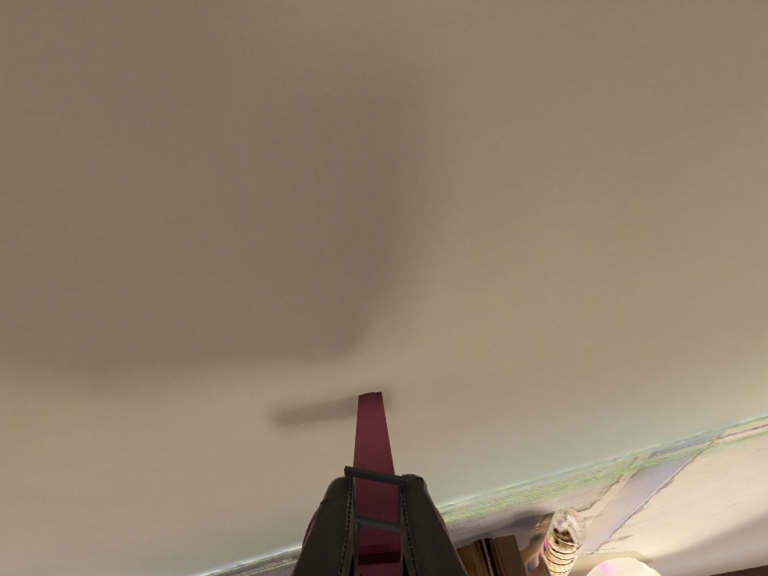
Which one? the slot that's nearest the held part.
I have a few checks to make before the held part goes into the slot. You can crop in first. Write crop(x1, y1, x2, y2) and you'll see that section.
crop(270, 406, 440, 576)
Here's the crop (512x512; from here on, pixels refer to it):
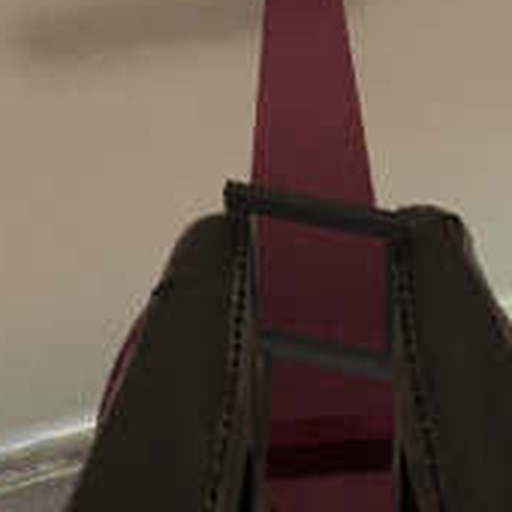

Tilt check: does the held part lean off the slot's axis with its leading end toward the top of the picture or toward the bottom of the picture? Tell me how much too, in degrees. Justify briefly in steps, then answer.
Leading end at (322, 360)
10 mm back along its center line: (320, 281)
If it were straight, that would be at (322, 325)
The difference has a component of 45.9 px toward the top of the picture
At about 14.86 px/mm, that's 45.9 / 14.86 = 3.1 mm
Its tail end leans asin(3.1 / 10) = 18° that way, so its leading end points toward the bottom of the picture
So: Down, 18°

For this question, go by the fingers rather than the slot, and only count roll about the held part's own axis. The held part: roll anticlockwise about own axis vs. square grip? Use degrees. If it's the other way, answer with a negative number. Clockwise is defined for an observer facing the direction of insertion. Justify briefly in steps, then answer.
Across its leading end, its midline runs from (238, 342) to (409, 379)
Square in the fingers, that would run from (234, 364) to (410, 356)
So it's rolled about 14° clockwise
So: -14

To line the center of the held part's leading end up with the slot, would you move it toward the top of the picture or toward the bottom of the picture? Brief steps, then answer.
Leading end at (322, 360), slot at (322, 446)
Gap along the axis ≈ 22.2 mm
Pushed straight in, it lands at (323, 421)
Its miss has a component of 24.2 px toward the top of the picture
Scale that way ≈ 12.8 px/mm
Offset = 24.2 / 12.8 = 1.9 mm
So: Down

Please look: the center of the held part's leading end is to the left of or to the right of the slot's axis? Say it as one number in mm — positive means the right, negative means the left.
0.1

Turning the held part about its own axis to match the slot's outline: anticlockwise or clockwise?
Anticlockwise

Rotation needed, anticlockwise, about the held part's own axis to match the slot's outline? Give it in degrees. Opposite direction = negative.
16

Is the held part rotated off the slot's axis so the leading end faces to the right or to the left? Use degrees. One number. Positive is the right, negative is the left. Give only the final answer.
1

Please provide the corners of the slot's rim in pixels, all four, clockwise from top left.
(226, 423), (414, 410), (419, 468), (226, 482)

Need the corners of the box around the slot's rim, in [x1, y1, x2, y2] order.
[226, 410, 419, 482]

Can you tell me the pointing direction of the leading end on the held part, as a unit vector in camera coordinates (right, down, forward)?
[0.01, 0.88, 0.47]

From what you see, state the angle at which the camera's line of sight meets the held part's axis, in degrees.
31°

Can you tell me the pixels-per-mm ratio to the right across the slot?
10.9

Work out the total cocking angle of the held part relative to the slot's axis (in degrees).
18°

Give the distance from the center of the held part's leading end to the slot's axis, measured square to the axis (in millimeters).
1.9 mm
